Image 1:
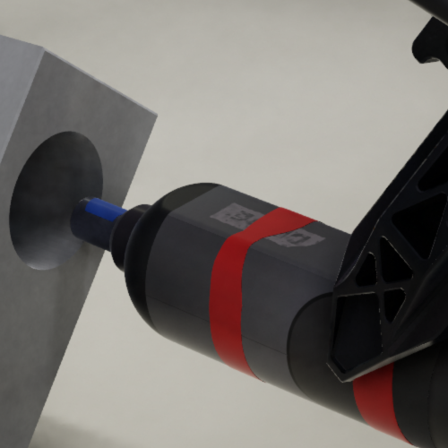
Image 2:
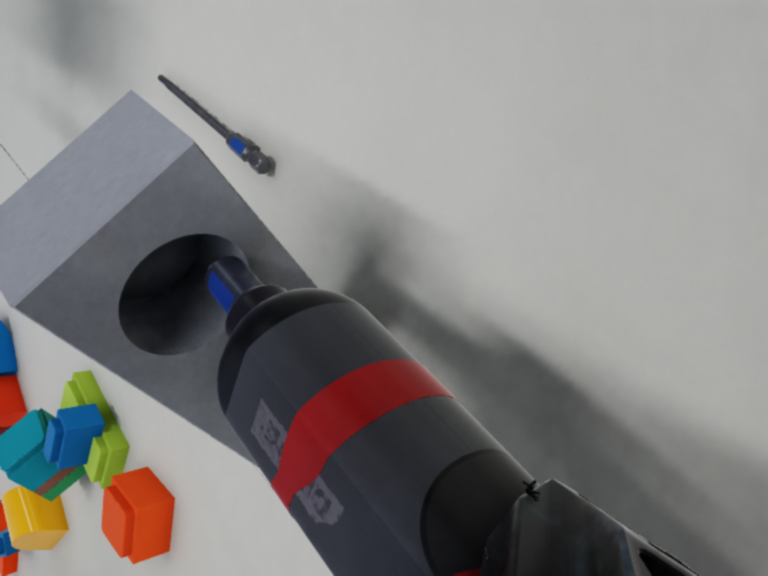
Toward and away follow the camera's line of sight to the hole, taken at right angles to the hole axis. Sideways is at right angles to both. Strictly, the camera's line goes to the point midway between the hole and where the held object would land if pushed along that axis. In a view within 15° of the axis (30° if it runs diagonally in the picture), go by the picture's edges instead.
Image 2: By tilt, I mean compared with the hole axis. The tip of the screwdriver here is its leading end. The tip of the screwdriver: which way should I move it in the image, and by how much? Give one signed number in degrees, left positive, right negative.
3°

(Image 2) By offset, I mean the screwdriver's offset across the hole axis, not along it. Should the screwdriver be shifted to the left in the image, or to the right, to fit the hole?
It should be shifted to the left.

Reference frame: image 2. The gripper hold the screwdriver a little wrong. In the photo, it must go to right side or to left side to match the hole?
Left side

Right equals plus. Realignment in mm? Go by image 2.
-10 mm

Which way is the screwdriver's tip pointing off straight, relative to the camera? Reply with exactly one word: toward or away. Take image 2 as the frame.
toward

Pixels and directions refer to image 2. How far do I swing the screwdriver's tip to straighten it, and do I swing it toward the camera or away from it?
4°, away from the camera
